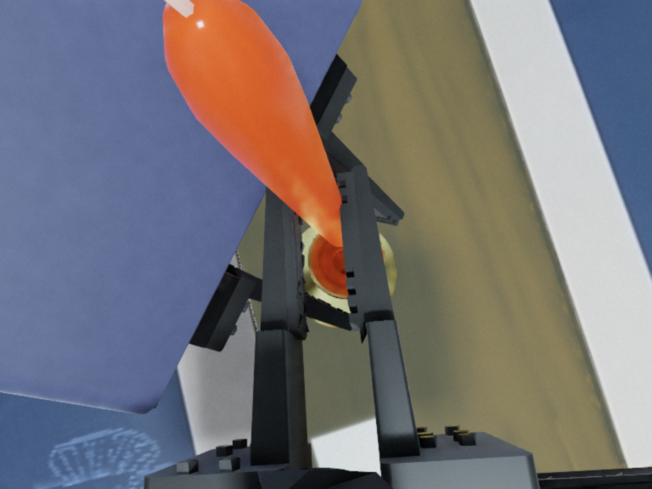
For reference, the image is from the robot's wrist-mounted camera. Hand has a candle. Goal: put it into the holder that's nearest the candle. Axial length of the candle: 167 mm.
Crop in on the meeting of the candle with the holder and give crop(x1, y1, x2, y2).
crop(230, 150, 440, 360)
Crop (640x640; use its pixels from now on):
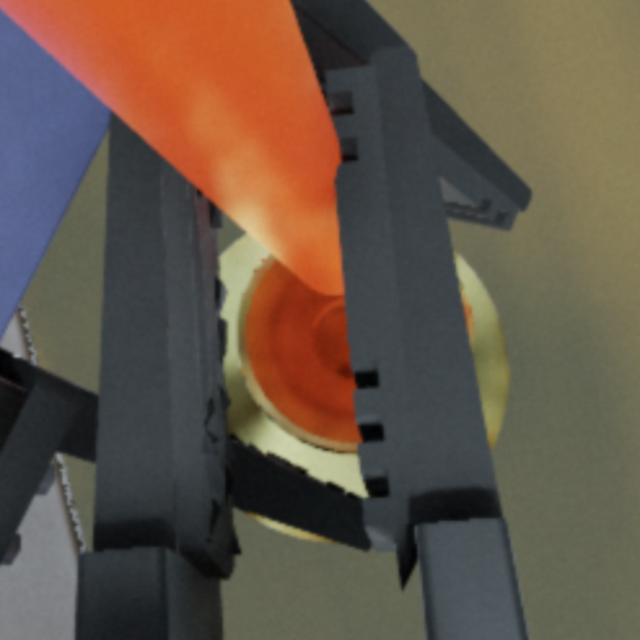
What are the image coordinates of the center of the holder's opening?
(354, 333)
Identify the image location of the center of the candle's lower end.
(334, 255)
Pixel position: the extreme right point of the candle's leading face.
(374, 255)
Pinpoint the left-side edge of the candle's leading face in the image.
(294, 256)
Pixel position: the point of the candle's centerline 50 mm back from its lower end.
(306, 214)
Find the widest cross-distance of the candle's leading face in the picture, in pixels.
80 px
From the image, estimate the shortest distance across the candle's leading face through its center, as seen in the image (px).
79 px
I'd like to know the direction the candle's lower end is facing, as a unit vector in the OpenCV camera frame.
[0.09, 0.06, 0.99]
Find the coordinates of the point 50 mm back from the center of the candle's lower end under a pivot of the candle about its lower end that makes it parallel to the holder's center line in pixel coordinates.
(347, 176)
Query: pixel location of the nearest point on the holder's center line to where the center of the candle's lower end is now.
(356, 329)
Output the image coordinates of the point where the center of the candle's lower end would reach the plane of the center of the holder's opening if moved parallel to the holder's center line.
(333, 260)
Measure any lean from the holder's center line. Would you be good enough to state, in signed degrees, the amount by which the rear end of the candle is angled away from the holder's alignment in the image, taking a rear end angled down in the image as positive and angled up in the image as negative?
+5°
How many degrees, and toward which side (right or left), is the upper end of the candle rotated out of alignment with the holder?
5° to the left
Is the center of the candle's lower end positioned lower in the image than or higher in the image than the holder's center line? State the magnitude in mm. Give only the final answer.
Higher, 11 mm
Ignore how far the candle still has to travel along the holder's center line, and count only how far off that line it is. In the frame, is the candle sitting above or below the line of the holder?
Above
